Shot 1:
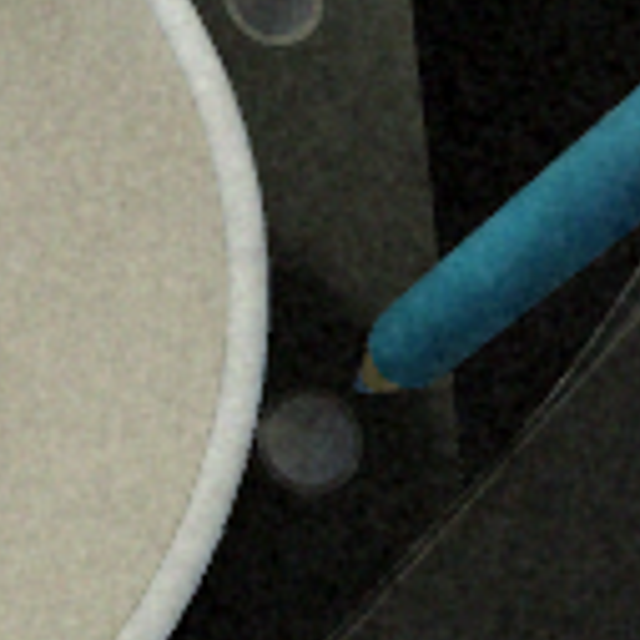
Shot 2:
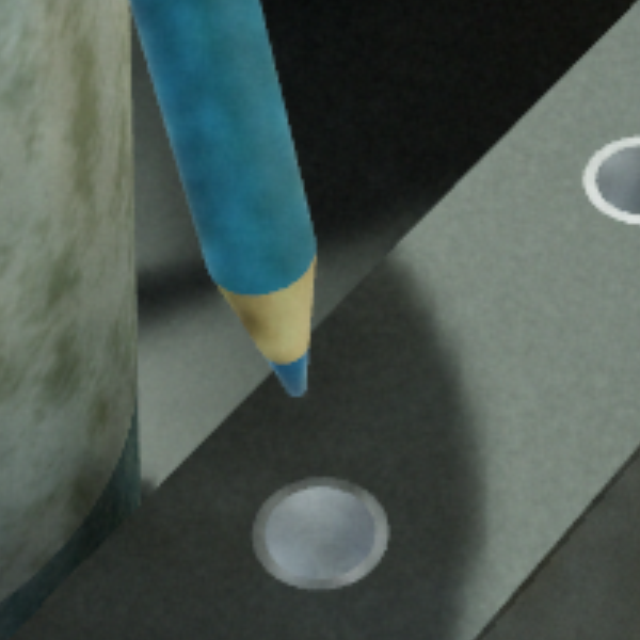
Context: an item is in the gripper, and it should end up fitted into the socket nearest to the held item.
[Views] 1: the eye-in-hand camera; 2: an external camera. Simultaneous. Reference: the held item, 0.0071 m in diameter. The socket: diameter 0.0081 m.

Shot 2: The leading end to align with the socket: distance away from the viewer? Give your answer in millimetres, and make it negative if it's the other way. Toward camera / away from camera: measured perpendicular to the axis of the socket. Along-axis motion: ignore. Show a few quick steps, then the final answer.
Shot 2: leading end at (297, 391), socket at (320, 532)
Shot 1: leading end at (361, 386), socket at (309, 439)
Let g be the gap along the axis, d the offset away from shot 2's camera, and s the offset to the right in shot 2
s ≈ -0.5 mm
In shot 2 it looks 9.6 mm out along the axis: 0.57 g + 0.82 d = 9.6
In shot 1 it looks -0.4 mm across the axis (down is positive): -1.0 d - 0.1 s = -0.4
Solving: g = 16.2 mm, d = 0.4 mm
Final answer: -0.4
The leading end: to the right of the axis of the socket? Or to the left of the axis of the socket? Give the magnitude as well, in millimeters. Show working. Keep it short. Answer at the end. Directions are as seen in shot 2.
Leading end at (297, 391), socket at (320, 532)
Gap along the axis ≈ 16.0 mm
Pushed straight in, it lands at (312, 527)
Its miss has a component of 7.1 px to the left
Scale that way ≈ 13.68 px/mm
Offset = 7.1 / 13.68 = 0.5 mm
Final answer: Left, 0.5 mm
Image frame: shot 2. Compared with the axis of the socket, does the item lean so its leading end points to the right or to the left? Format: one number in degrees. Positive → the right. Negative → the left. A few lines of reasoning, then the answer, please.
Leading end at (297, 391)
20 mm back along its center line: (245, 195)
If it were straight, that would be at (274, 189)
The difference has a component of 29.5 px to the left
At about 16.33 px/mm, that's 29.5 / 16.33 = 1.8 mm
Its tail end leans asin(1.8 / 20) = 5° that way, so its leading end points to the right
Final answer: +5
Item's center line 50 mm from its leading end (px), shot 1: (556, 225)
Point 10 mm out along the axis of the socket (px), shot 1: (346, 407)
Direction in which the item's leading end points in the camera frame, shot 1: [-0.38, 0.43, 0.82]
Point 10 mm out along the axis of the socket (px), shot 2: (311, 450)
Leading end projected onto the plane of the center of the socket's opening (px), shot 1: (301, 439)
